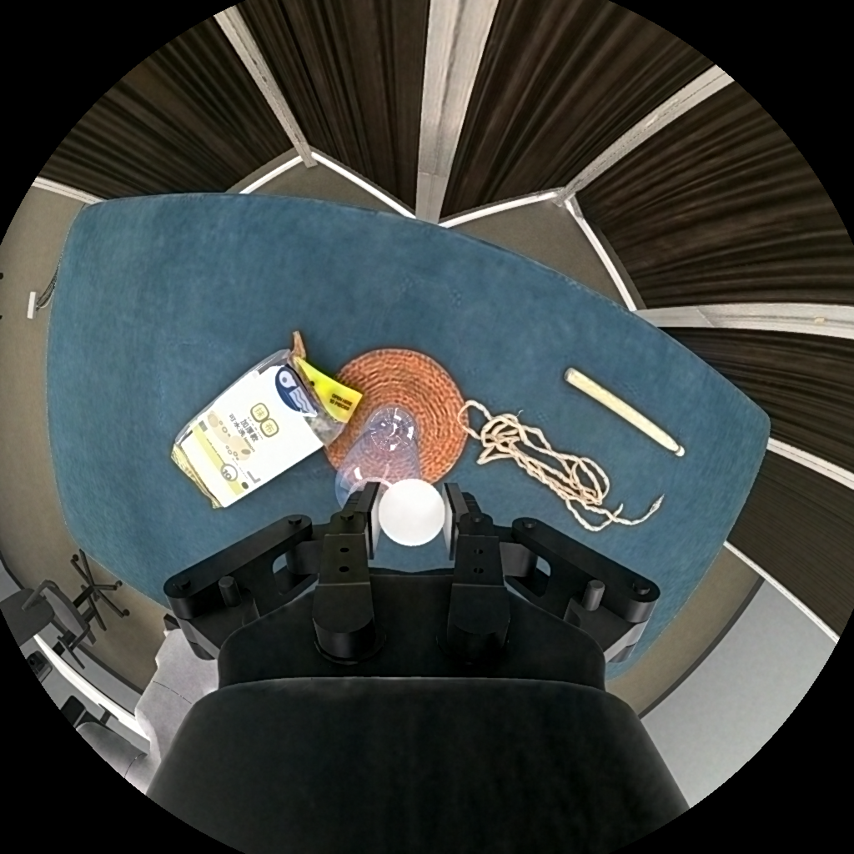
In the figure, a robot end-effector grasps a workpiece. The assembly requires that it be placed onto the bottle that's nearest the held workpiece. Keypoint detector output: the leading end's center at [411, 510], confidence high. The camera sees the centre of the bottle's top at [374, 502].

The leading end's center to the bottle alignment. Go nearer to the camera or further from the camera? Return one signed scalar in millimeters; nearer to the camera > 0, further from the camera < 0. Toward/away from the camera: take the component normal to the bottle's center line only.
-10.3

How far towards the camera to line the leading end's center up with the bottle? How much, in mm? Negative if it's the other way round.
-10.3

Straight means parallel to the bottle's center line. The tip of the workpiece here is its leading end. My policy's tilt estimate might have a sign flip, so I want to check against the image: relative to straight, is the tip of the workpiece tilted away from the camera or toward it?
The tip is tilted away from the camera.

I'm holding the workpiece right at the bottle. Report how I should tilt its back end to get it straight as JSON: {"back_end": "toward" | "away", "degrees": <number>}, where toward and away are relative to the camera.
{"back_end": "away", "degrees": 20}
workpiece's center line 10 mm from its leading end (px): [411, 513]
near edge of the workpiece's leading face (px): [416, 478]
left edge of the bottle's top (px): [347, 498]
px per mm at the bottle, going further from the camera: 1.5
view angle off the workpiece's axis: 9 degrees
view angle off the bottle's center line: 29 degrees
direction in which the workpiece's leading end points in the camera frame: [-0.04, 0.10, 0.99]
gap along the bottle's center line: 22.5 mm
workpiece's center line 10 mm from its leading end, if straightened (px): [412, 521]
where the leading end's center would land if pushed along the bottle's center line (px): [411, 490]
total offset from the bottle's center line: 22.6 mm
